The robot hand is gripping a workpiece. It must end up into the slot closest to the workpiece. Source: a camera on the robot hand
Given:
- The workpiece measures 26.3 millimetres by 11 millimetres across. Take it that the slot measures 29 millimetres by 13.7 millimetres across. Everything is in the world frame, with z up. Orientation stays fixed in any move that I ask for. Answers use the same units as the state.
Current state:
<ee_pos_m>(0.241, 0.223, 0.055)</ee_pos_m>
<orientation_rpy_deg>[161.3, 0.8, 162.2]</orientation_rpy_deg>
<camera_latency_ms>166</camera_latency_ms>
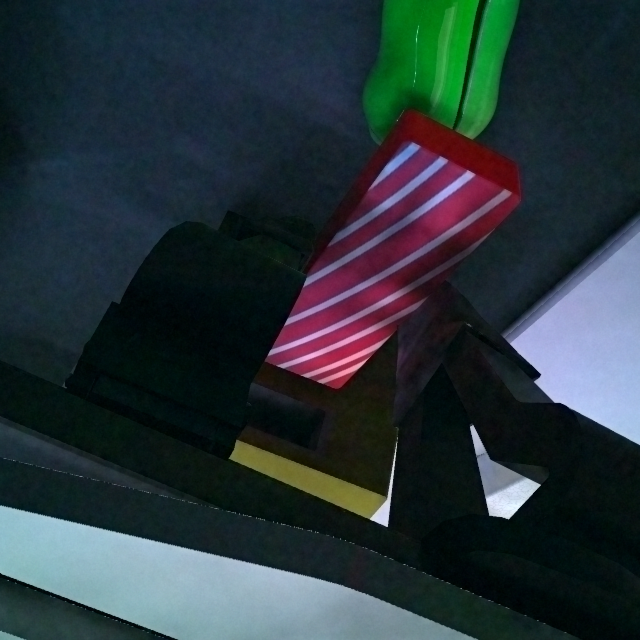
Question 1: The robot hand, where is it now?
(0.241, 0.223, 0.055)
